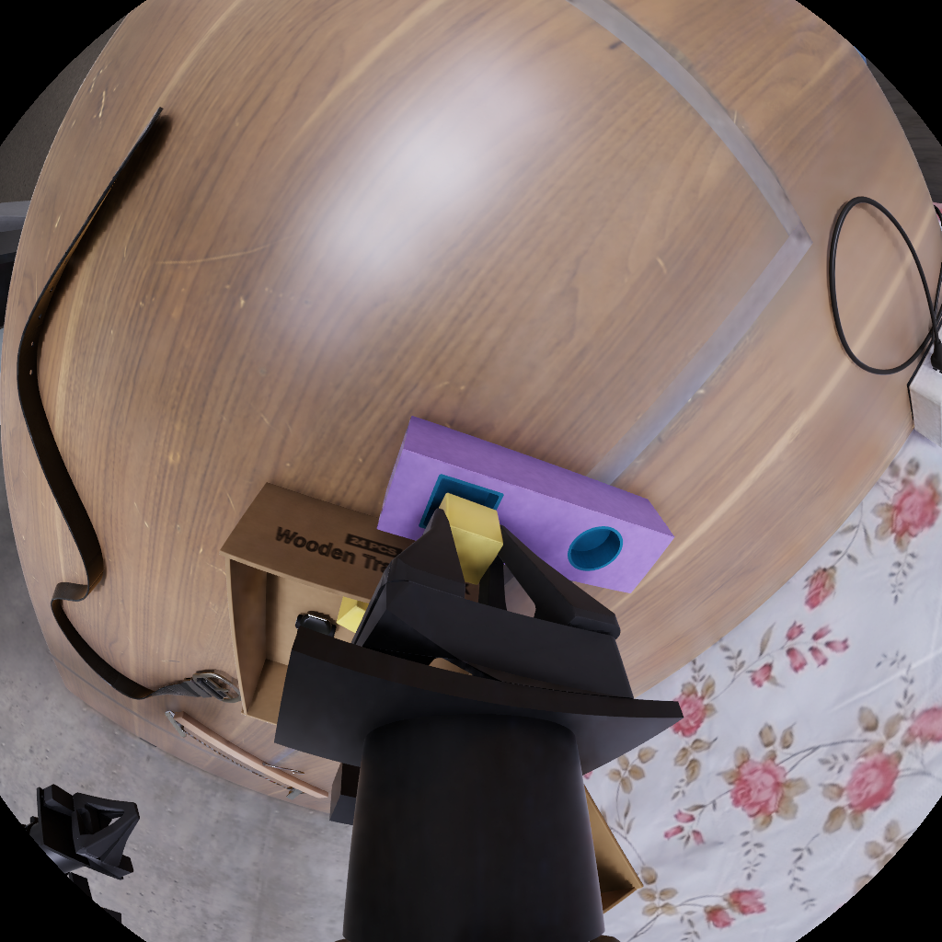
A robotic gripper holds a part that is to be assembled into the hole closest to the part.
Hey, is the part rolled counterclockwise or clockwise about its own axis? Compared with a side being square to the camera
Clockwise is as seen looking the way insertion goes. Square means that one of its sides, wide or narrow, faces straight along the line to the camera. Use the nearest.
clockwise

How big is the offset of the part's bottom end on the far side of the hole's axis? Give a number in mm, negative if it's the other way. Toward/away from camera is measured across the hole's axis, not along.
4

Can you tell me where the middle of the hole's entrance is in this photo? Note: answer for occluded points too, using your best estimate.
(460, 510)

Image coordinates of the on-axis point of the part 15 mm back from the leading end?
(462, 542)

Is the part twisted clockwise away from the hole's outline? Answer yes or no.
Yes

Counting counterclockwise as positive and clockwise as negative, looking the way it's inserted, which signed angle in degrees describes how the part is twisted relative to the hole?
-4°

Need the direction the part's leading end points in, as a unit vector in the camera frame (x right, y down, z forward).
[-0.06, -0.47, 0.88]

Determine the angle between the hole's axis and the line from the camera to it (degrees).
35

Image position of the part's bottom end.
(460, 522)

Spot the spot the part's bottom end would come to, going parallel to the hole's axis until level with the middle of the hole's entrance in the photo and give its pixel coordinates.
(460, 517)

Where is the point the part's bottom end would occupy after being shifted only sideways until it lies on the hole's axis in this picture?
(460, 515)

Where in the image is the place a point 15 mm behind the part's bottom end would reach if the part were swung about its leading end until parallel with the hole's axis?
(461, 542)

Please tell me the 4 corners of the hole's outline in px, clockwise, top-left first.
(442, 477), (499, 495), (476, 540), (422, 525)
